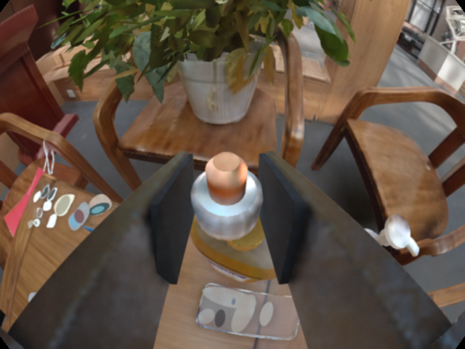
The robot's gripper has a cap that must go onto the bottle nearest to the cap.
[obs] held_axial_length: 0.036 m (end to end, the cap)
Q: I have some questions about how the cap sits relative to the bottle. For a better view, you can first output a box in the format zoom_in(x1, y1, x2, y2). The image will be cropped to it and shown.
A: zoom_in(160, 160, 290, 290)
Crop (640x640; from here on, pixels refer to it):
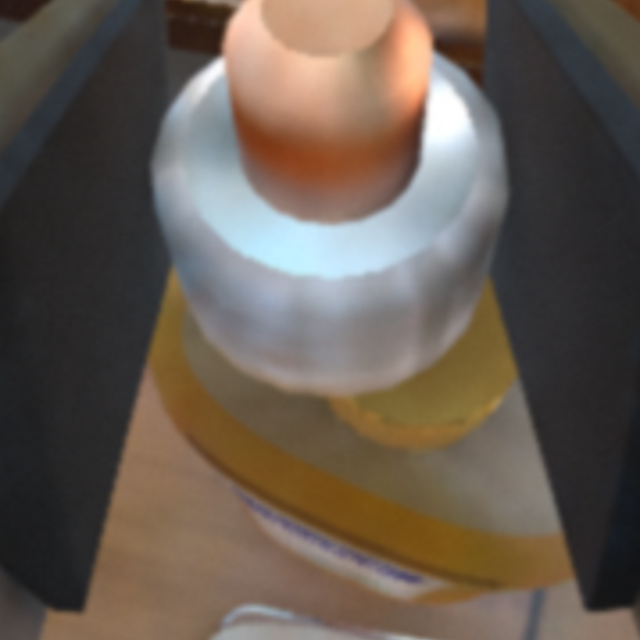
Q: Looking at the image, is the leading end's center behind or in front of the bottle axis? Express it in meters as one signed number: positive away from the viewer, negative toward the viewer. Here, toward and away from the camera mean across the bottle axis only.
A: 0.0014
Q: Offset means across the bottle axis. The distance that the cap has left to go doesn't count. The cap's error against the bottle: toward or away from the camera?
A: Away
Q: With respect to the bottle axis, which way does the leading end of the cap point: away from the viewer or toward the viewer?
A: Toward
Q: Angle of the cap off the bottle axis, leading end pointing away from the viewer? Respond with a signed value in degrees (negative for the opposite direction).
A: -7
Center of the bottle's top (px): (423, 318)
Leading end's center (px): (332, 252)
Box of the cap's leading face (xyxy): [181, 127, 485, 396]
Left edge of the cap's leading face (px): (182, 235)
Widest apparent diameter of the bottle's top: 220 px
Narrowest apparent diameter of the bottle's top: 206 px
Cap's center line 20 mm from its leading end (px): (329, 138)
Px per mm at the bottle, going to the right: 8.8
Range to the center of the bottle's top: 11.0 cm
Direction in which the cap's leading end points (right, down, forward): [-0.01, 0.63, 0.78]
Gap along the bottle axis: 0.0145 m
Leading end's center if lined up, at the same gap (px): (433, 275)
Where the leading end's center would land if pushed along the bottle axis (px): (334, 298)
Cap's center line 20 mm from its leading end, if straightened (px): (330, 162)
